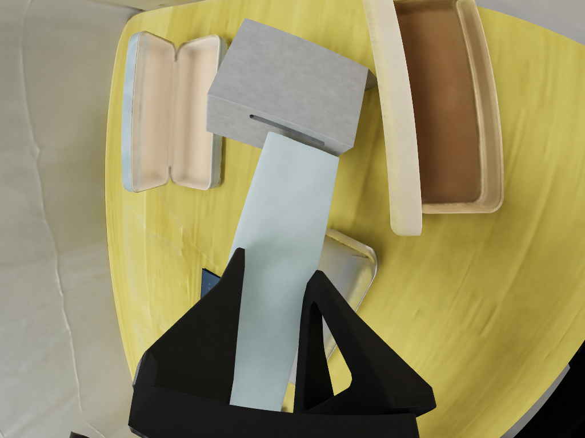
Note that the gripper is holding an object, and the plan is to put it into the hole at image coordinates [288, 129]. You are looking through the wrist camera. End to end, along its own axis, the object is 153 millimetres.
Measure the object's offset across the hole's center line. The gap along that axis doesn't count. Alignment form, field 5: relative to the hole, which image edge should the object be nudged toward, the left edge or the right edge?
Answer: Left edge
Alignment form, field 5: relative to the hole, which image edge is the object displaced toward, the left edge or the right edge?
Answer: Right edge
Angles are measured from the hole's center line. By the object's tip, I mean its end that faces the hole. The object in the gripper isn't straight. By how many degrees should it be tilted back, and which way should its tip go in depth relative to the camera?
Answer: 6°, tip toward the camera
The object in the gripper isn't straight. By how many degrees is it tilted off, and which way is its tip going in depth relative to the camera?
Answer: 6°, tip away from the camera
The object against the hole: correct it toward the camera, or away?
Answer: toward the camera
